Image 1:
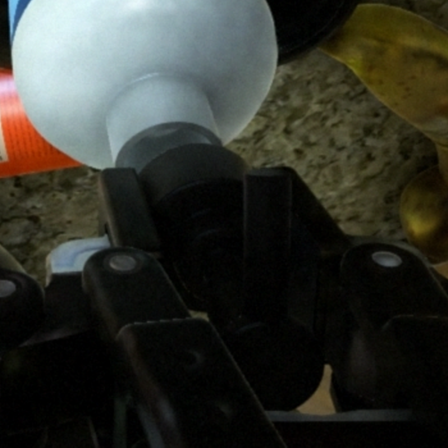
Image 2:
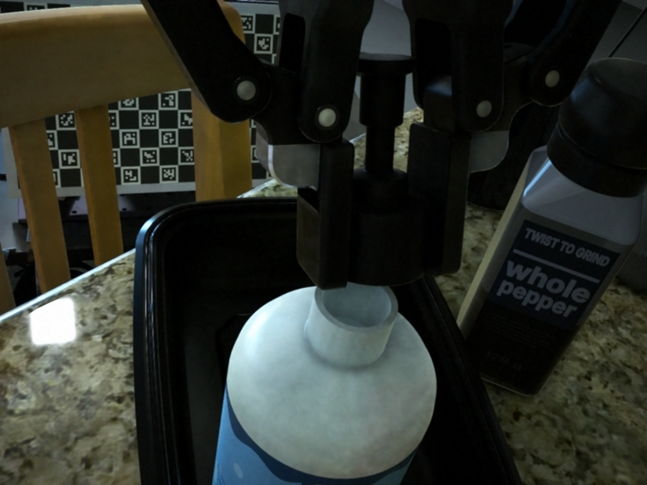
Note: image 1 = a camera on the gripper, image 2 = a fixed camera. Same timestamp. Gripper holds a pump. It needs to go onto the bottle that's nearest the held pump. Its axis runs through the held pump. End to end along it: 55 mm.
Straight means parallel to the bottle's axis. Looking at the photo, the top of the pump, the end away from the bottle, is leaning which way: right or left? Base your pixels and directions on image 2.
left
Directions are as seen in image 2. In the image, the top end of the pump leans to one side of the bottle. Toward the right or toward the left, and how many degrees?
Toward the left, 14°
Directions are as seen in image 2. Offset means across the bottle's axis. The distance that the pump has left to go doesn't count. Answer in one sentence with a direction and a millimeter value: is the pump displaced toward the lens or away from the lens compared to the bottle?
It is displaced 1.8 mm away from the lens.
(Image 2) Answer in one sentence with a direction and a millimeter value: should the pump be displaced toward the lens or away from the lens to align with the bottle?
It should be displaced 1.8 mm toward the lens.
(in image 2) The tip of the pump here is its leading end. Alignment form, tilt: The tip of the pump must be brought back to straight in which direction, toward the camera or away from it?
The tip must be brought back 18° away from the camera.
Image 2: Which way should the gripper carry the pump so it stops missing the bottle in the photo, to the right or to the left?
It should carry it to the left.
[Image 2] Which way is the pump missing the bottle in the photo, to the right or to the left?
It's missing it to the right.
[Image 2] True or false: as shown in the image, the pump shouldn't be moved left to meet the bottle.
False
